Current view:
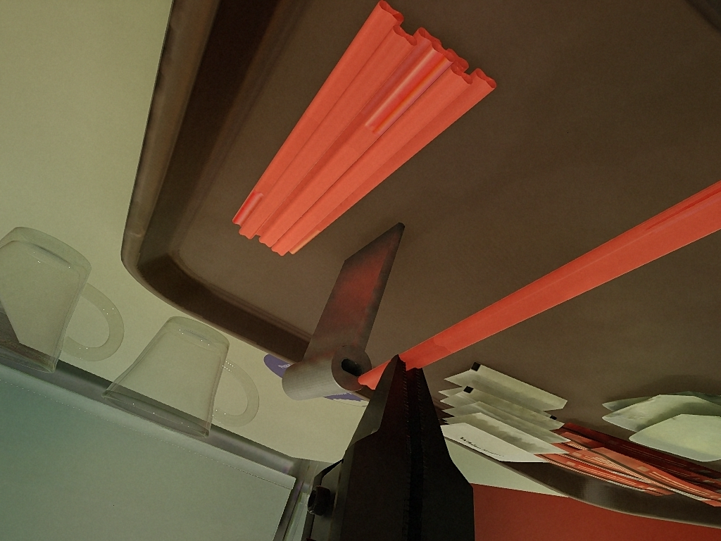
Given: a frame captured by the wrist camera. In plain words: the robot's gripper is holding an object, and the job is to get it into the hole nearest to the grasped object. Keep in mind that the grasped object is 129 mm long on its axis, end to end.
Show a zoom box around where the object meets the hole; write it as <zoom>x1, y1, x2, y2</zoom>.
<zoom>320, 340, 420, 440</zoom>
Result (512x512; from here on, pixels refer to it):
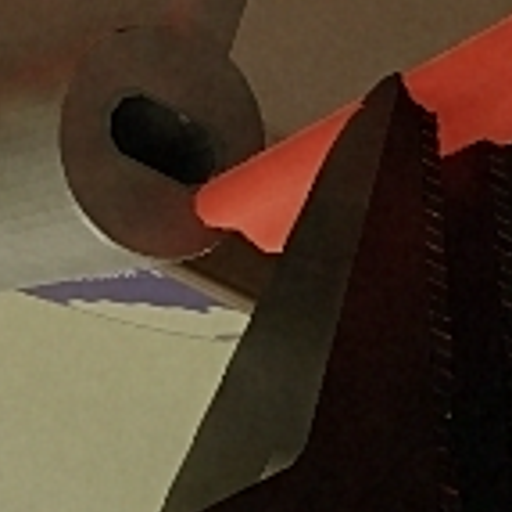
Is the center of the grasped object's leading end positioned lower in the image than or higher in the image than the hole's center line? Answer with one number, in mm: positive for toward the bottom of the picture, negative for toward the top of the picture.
+6
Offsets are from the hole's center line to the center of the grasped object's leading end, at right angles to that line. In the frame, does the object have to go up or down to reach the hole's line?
It has to go up in the frame.
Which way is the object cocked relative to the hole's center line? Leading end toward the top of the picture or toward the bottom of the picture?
down
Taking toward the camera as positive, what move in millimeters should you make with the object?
3 mm
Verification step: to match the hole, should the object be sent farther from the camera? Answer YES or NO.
NO
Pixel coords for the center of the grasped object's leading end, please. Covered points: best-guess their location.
[242, 217]
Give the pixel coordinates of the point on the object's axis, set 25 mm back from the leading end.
[447, 114]
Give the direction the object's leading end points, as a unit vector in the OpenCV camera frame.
[-0.42, 0.40, 0.82]
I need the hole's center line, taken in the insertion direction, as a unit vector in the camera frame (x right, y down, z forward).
[-0.46, 0.28, 0.84]
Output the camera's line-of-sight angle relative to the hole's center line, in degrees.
27°
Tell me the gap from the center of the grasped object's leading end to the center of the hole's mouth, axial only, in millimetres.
2 mm
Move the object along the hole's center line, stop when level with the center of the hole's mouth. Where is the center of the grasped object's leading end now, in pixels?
[227, 220]
